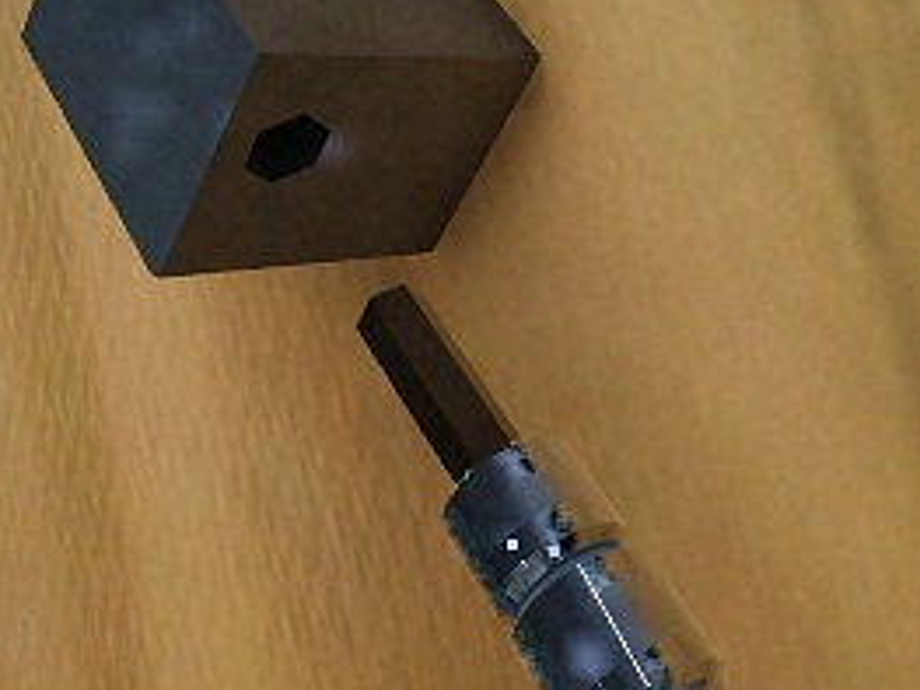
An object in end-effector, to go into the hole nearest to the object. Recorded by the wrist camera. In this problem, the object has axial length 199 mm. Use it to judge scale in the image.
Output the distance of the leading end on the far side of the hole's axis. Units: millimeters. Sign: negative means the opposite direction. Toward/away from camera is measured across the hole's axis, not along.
2.1

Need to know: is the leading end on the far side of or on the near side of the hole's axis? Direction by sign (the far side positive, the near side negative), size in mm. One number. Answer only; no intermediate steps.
2.1

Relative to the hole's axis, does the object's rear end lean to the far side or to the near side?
Near side

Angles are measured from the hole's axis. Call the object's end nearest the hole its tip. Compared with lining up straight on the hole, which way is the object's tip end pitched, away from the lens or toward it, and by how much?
Away from the lens, 4°

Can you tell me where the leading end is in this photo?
(386,305)

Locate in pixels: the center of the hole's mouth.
(287,149)

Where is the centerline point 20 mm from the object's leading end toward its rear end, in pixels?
(490,464)

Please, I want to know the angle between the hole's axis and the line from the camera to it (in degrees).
52°

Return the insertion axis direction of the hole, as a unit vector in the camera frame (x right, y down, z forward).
[-0.55, -0.67, 0.50]

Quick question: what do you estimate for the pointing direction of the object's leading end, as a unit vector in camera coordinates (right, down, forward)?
[-0.54, -0.63, 0.56]

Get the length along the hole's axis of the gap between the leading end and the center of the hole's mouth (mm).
20.0 mm

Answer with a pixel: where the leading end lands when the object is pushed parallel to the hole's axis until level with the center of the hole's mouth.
(292,161)

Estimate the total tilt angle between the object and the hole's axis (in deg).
4°
